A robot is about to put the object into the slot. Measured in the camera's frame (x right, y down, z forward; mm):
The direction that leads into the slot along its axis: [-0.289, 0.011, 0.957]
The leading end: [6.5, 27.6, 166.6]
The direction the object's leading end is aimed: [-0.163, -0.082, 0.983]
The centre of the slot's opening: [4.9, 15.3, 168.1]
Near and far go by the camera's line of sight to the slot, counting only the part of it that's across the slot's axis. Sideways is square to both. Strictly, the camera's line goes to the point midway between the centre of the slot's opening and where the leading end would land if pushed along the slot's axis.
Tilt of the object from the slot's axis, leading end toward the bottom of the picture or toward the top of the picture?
up
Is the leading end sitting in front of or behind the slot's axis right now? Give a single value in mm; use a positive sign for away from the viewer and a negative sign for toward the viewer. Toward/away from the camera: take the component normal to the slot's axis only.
5.3
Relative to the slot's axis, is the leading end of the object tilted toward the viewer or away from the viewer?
away
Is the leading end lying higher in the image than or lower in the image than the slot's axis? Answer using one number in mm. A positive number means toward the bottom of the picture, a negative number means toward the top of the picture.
11.1
